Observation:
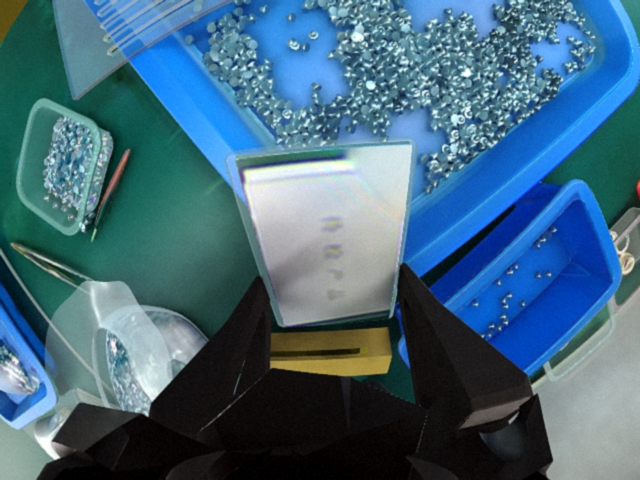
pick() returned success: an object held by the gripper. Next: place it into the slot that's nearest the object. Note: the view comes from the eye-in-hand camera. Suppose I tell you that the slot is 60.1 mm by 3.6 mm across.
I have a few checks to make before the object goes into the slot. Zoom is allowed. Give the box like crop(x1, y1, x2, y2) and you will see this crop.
crop(170, 40, 550, 420)
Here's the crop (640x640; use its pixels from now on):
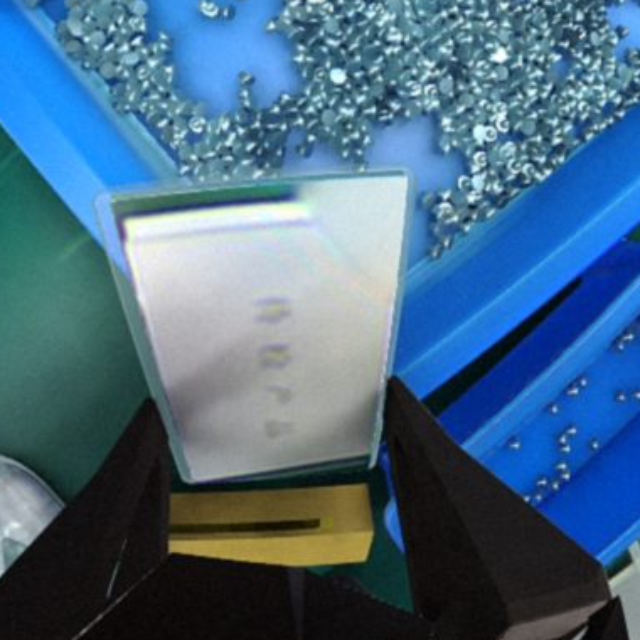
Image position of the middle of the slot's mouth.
(233, 527)
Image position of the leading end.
(278, 476)
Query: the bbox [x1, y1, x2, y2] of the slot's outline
[148, 518, 320, 533]
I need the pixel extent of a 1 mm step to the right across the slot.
2.9
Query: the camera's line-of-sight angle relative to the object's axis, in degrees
30
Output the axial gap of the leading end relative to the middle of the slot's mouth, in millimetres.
28.0
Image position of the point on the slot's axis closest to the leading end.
(222, 491)
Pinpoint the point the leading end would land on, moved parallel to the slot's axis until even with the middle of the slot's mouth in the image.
(282, 514)
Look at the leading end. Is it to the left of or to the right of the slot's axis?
Right
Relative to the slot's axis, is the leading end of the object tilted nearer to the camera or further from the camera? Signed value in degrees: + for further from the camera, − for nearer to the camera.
-1
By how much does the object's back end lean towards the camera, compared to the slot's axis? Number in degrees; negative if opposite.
-1
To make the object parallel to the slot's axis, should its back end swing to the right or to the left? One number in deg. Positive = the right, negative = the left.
0
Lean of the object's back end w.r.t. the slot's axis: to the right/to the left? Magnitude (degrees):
0°
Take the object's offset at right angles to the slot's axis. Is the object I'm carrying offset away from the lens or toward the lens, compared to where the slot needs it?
It's offset away from the lens.
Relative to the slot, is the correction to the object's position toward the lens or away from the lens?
Toward the lens
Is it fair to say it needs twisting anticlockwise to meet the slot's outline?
No
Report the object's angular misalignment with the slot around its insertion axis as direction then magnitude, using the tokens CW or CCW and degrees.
CCW 2
